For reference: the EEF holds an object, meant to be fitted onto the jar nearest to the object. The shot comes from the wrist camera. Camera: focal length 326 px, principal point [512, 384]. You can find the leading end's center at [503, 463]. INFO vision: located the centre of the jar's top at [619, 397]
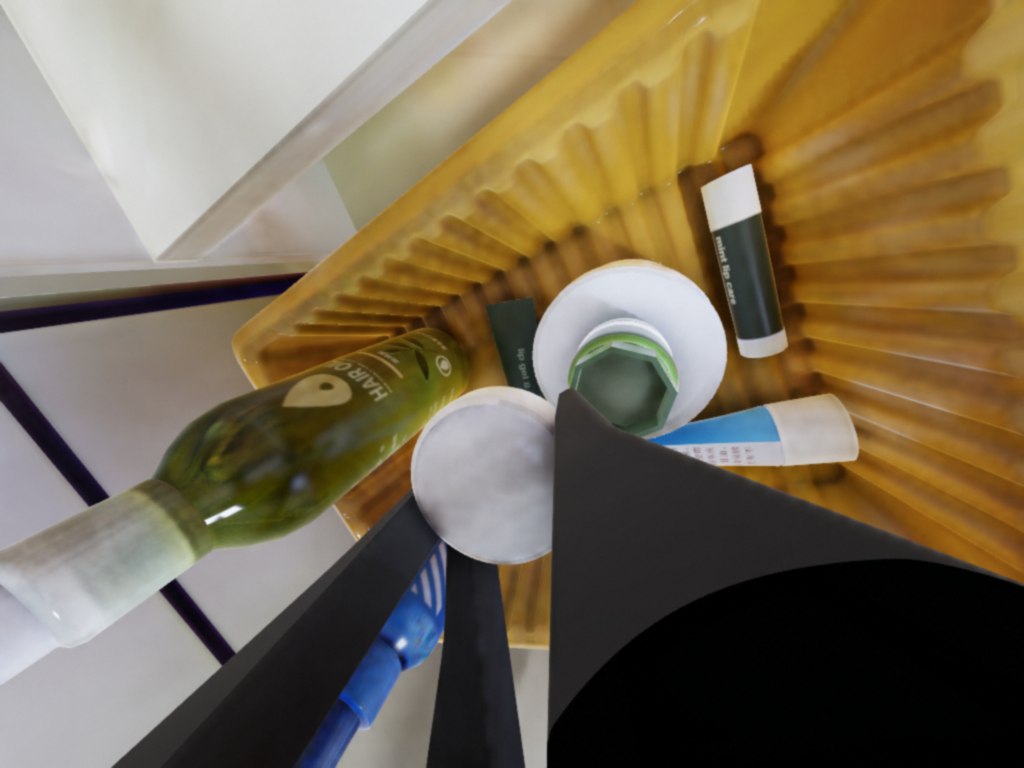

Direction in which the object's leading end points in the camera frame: [0.22, -0.15, 0.97]
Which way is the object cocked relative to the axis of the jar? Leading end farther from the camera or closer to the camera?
Farther
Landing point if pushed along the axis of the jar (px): [541, 404]
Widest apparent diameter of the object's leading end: 160 px
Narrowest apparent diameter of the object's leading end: 144 px
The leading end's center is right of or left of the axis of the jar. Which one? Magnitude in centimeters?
Left, 1.80 cm
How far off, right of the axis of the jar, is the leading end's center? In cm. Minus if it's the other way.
-1.80
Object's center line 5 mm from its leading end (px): [497, 473]
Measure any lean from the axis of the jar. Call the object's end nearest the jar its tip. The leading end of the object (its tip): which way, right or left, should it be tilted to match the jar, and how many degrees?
Right, 3°
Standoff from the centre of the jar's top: 2.86 cm
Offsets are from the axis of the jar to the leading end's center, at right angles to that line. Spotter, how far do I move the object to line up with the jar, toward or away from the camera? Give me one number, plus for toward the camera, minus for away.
+10.4 mm
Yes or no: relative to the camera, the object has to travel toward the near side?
Yes
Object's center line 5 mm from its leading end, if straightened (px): [494, 478]
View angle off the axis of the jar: 24 degrees
